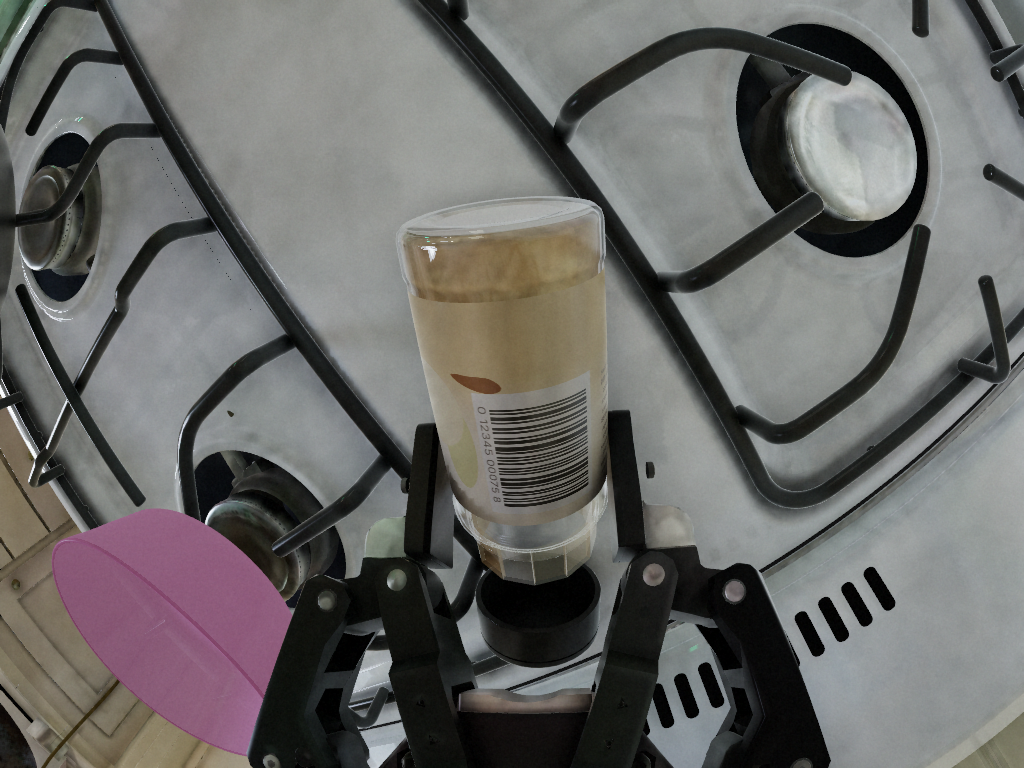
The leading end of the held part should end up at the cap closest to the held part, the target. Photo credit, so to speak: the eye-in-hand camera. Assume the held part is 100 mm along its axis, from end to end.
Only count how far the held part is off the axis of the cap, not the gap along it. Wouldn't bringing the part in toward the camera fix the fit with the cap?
No

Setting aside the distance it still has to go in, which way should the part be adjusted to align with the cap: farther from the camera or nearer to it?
Farther

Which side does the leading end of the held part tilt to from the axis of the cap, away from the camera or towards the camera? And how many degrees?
12.5° away
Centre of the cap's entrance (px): (538, 588)
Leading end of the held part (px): (536, 537)
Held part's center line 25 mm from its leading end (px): (529, 479)
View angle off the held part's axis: 42.2°
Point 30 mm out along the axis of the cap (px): (534, 518)
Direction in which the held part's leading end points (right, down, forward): [0.11, 0.87, 0.49]
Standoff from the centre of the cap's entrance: 23.9 mm
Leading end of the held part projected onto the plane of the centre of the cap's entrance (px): (538, 592)
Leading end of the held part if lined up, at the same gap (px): (535, 533)
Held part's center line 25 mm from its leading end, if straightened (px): (532, 468)
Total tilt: 12.8°
